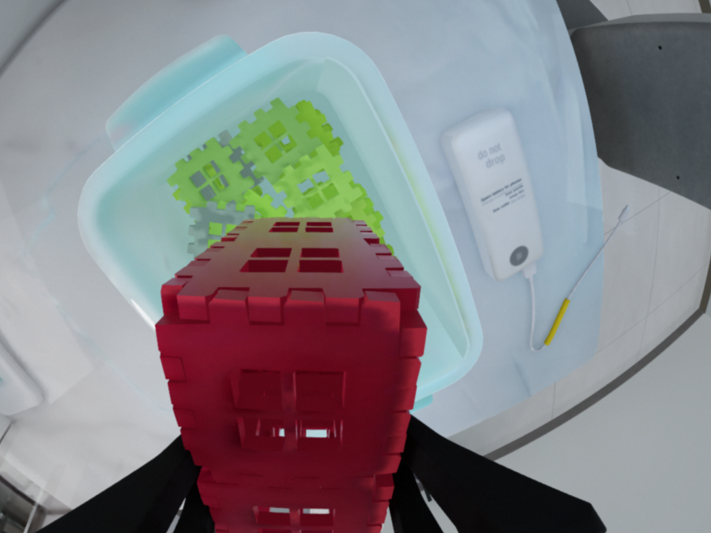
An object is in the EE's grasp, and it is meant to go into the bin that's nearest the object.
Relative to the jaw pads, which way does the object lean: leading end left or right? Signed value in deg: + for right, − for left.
5

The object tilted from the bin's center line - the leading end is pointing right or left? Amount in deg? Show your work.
Leading end at (304, 317)
50 mm back along its center line: (300, 373)
If it were straight, that would be at (309, 389)
The difference has a component of 7.8 px left
At about 2.64 px/mm, that's 7.8 / 2.64 = 3.0 mm
Its back end leans asin(3.0 / 50) = 3° that way, so its leading end points right
Answer: 3° right

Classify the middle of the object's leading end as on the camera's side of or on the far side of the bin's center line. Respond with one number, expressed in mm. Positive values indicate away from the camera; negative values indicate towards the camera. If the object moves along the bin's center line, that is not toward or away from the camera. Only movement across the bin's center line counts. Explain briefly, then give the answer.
Leading end at (304, 317), bin at (301, 300)
Gap along the axis ≈ 16.5 mm
Pushed straight in, it lands at (303, 300)
Its miss has a component of 0.3 px towards the camera
Scale that way ≈ 1.57 px/mm
Offset = 0.3 / 1.57 = 0.2 mm
Answer: -0.2

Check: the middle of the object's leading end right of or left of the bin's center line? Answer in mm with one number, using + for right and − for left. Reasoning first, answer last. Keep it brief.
Leading end at (304, 317), bin at (301, 300)
Gap along the axis ≈ 16.5 mm
Pushed straight in, it lands at (303, 300)
Its miss has a component of 2.7 px right
Scale that way ≈ 1.84 px/mm
Offset = 2.7 / 1.84 = 1.5 mm
Answer: 1.5

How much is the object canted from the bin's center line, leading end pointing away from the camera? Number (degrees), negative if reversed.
10

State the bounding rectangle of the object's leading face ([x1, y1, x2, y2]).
[247, 217, 361, 396]

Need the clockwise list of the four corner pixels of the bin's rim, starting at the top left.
(75, 214), (334, 33), (477, 363), (285, 445)

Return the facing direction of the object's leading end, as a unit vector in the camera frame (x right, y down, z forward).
[0.01, -0.33, 0.94]

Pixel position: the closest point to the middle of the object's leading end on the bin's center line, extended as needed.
(301, 317)

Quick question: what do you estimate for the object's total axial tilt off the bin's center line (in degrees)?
10
